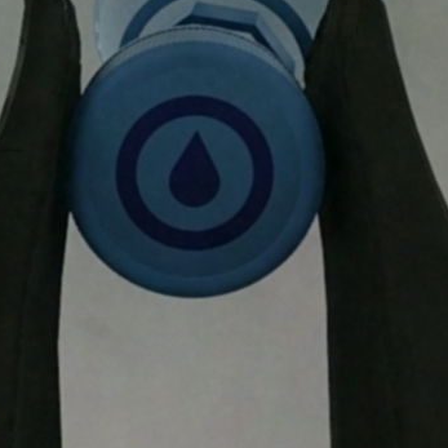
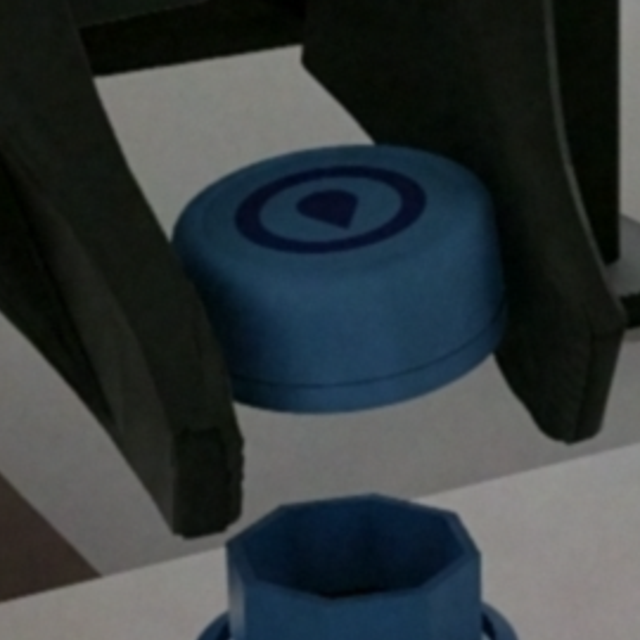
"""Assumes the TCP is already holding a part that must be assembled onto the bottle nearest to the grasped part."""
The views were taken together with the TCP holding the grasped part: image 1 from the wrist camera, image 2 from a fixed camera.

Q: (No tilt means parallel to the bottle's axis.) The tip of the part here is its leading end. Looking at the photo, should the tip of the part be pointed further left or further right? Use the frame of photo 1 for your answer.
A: It should be pointed further right.
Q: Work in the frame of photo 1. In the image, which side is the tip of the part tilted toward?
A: Left
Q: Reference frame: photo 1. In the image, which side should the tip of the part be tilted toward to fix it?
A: Right
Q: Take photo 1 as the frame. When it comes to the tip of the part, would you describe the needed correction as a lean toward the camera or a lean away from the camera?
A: Toward
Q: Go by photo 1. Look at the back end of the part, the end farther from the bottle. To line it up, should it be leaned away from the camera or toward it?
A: Away
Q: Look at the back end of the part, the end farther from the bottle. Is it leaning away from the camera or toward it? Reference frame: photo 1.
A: Toward it
